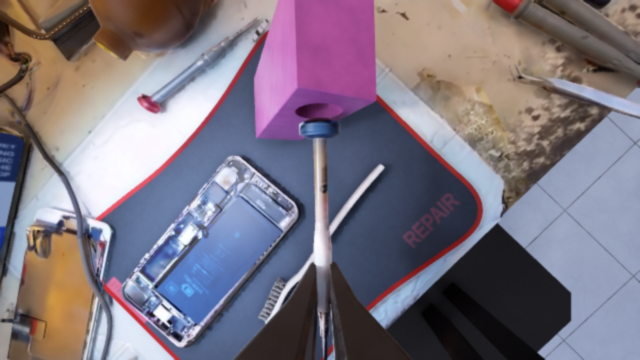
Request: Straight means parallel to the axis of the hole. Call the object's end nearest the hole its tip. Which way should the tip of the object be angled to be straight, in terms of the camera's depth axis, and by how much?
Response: Away from the camera, 5°
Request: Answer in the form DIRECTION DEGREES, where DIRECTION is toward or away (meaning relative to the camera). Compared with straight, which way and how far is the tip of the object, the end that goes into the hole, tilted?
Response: toward 5
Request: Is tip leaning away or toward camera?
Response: toward
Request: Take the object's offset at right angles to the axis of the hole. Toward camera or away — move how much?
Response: 3.1 mm away from the camera.
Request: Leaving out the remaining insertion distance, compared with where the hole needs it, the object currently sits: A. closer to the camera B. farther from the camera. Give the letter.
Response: A
